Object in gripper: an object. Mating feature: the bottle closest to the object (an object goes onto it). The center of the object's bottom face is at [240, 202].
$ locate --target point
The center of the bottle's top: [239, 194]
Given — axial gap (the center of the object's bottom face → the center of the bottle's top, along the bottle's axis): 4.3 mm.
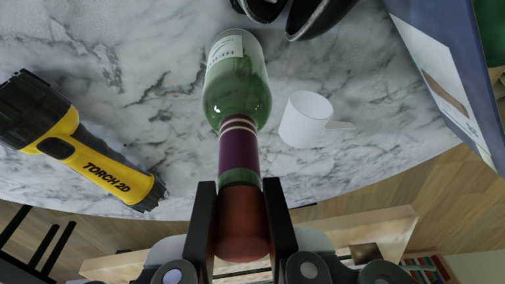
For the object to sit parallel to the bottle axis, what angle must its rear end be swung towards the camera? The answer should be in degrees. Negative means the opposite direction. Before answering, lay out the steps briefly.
If it were straight, the object would be seen about 57° from end-on
It's seen about 54° from end-on
Its rear end leans 57 - 54 = 3° towards the camera, so its leading end points away from the camera
Answer: -3
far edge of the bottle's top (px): [240, 206]
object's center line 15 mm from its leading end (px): [241, 233]
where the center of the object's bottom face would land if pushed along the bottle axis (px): [240, 194]
